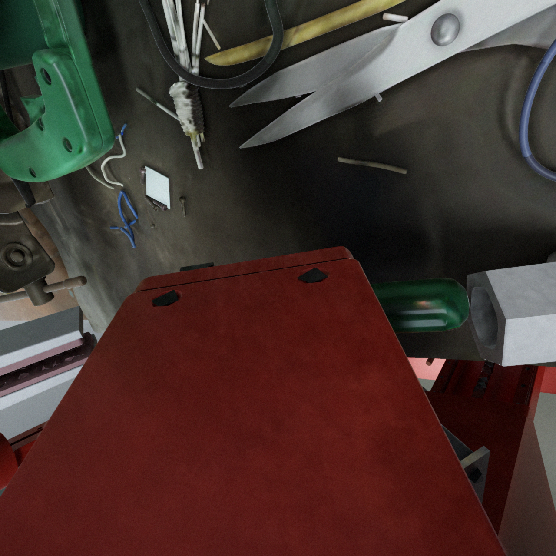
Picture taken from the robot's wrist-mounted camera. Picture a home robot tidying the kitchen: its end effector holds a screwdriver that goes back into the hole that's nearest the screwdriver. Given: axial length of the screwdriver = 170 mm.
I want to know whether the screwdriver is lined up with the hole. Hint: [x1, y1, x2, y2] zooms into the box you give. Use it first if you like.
[390, 260, 540, 410]
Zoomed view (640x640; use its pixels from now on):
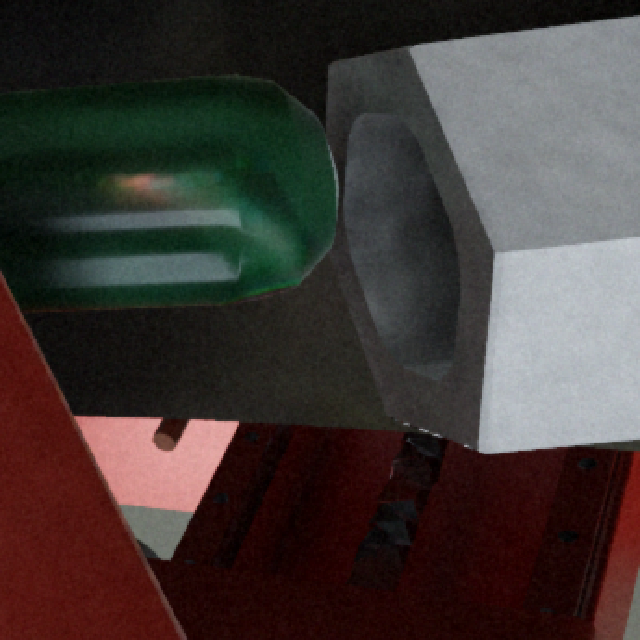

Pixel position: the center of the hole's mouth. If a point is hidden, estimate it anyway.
(397, 243)

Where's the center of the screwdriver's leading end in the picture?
(331, 182)

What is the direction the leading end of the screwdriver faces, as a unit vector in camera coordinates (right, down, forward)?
[0.97, -0.08, -0.23]

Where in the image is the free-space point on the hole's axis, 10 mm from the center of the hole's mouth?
(302, 254)

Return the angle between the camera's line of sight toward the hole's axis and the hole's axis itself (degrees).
70

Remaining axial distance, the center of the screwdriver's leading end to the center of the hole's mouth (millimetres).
4.3 mm

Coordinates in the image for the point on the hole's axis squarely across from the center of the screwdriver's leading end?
(356, 248)

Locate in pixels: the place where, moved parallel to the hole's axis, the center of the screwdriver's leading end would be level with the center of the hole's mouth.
(371, 177)

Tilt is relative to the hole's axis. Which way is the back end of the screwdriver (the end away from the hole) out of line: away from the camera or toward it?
Away from the camera

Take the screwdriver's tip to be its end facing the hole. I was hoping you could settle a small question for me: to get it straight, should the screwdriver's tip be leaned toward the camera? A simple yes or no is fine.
No

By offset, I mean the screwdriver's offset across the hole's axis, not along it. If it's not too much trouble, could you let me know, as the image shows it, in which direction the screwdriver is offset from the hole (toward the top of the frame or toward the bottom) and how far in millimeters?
Toward the top of the frame, 7.6 mm

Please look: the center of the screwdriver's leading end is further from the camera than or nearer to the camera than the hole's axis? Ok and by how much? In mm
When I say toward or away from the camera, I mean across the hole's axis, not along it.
3.9 mm further

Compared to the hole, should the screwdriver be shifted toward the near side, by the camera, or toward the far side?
Toward the near side, 3.9 mm.

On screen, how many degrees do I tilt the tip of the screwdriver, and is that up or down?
4°, up
